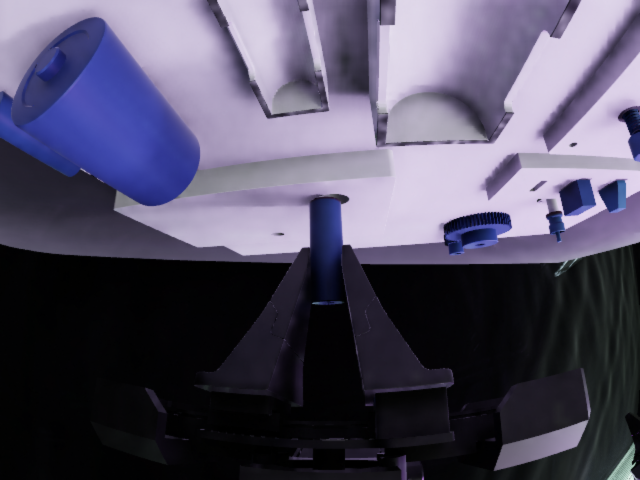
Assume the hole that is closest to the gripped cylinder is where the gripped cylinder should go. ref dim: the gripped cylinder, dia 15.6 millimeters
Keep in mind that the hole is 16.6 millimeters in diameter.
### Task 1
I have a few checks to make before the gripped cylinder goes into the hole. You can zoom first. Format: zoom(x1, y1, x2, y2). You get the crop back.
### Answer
zoom(230, 170, 400, 340)
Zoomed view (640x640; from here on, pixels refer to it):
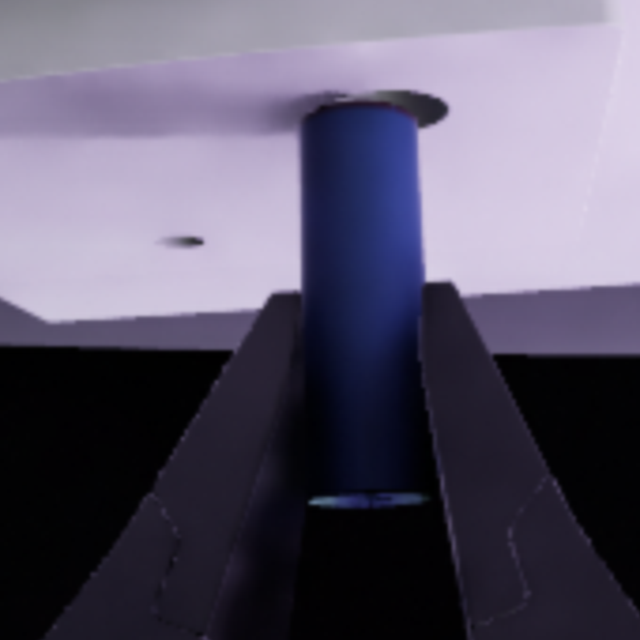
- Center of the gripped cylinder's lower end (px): (357, 122)
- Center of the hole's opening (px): (385, 114)
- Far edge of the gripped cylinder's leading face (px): (359, 145)
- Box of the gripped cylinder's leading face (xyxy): [298, 97, 416, 145]
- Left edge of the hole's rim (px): (322, 117)
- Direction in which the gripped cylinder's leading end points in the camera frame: [-0.03, -0.96, 0.29]
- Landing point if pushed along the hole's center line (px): (357, 108)
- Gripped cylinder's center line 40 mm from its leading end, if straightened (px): (371, 429)
